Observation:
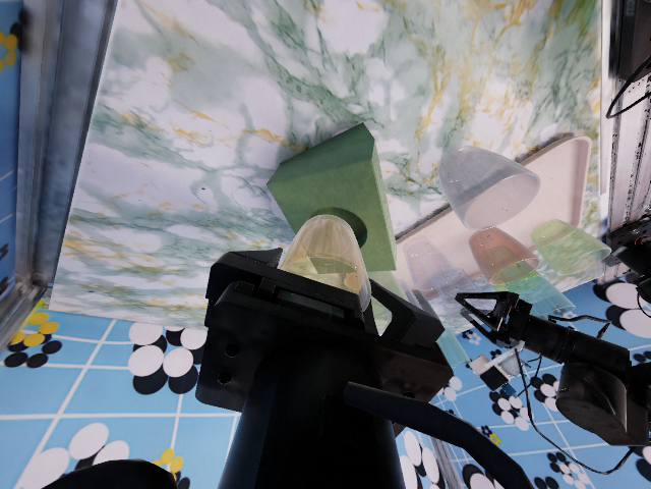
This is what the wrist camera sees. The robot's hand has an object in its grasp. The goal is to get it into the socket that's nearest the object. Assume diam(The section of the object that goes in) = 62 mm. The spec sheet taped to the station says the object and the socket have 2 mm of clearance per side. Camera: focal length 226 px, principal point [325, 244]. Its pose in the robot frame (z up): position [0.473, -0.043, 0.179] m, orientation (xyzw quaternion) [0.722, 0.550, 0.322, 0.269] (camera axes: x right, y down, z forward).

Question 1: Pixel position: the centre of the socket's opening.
[335, 232]

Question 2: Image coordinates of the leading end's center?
[326, 237]

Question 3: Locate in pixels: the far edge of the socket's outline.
[329, 252]

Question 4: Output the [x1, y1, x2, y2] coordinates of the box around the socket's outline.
[305, 207, 367, 253]

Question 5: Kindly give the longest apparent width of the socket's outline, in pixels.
63

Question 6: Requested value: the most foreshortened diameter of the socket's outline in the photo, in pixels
45

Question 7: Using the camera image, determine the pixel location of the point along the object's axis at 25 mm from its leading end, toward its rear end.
[325, 252]

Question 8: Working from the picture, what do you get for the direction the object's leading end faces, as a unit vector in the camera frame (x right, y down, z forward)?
[0.06, -0.56, 0.82]

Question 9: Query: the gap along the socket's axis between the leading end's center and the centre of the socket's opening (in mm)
10

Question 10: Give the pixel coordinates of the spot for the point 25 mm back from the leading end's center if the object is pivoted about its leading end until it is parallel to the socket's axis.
[321, 256]

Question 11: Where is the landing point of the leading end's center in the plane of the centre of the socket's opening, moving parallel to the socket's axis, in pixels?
[328, 231]

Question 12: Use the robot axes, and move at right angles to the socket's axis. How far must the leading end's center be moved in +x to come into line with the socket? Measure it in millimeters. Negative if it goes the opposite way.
2

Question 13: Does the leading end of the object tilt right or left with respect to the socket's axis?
left

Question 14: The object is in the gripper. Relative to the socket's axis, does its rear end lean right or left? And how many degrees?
6 degrees right

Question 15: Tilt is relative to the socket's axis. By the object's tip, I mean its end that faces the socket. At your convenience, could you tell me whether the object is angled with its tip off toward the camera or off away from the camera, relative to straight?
Away

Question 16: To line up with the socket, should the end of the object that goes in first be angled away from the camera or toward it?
toward

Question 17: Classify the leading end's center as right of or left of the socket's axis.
left

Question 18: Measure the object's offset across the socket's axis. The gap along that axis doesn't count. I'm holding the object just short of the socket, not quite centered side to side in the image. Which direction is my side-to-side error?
Leftward.

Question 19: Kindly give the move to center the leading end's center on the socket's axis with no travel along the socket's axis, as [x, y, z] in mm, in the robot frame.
[1.6, 6.8, 2.8]
